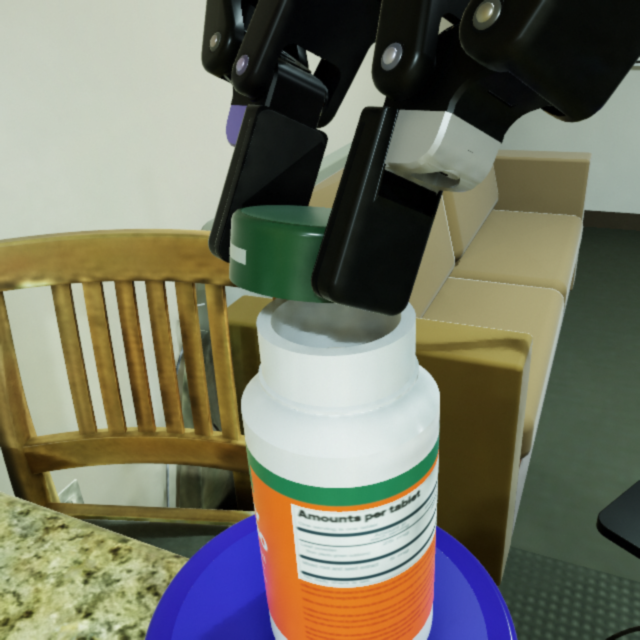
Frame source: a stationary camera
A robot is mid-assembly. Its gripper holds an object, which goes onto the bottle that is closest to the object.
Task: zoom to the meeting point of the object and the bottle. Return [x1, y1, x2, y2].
[160, 130, 470, 440]
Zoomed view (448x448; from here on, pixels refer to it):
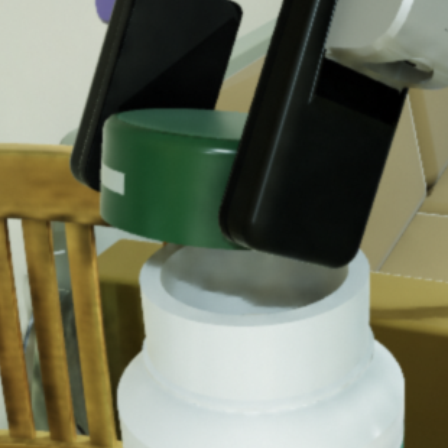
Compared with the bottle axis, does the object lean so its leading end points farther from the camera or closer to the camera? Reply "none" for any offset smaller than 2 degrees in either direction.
closer
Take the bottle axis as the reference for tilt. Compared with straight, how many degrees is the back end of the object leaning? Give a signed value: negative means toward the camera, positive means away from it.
+10°
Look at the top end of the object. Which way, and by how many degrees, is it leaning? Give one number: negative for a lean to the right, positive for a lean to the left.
-8°
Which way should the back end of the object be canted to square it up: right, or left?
It should be canted left.
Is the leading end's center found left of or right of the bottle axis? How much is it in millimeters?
left, 5 mm
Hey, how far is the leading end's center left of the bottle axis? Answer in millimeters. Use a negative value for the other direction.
5
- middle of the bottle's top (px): (253,268)
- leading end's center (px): (220,218)
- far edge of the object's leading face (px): (218,194)
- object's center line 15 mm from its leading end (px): (227,124)
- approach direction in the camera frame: [0.06, 0.89, 0.45]
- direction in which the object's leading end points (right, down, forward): [-0.08, 0.96, 0.28]
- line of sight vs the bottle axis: 63 degrees
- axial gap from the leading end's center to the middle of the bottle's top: 9 mm
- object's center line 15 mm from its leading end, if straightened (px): (214,128)
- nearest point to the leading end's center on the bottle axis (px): (251,216)
